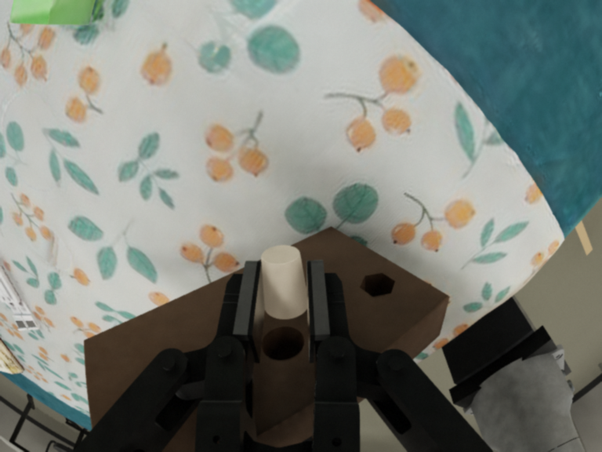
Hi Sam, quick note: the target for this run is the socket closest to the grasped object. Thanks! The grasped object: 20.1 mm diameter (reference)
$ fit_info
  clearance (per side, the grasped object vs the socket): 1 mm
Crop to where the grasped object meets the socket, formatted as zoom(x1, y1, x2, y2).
zoom(200, 210, 360, 370)
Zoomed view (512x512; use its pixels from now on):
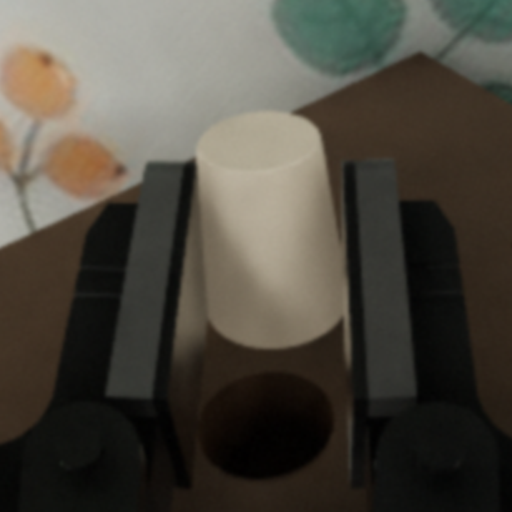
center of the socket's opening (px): (265, 423)
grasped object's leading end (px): (277, 302)
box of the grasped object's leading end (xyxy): [206, 259, 348, 350]
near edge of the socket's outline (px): (277, 476)
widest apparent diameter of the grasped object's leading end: 143 px
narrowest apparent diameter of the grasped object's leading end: 91 px
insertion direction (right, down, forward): [0.13, 0.86, 0.50]
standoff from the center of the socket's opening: 27 mm
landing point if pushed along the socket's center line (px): (303, 420)
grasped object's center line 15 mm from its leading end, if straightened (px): (259, 222)
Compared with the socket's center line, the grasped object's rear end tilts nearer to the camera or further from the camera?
further
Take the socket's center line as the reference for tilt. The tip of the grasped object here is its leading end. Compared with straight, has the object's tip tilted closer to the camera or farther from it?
Closer to the camera.
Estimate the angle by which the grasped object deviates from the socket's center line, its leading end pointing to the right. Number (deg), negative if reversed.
-4
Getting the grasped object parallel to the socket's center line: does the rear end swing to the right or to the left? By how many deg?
left, 4 degrees
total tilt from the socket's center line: 6 degrees
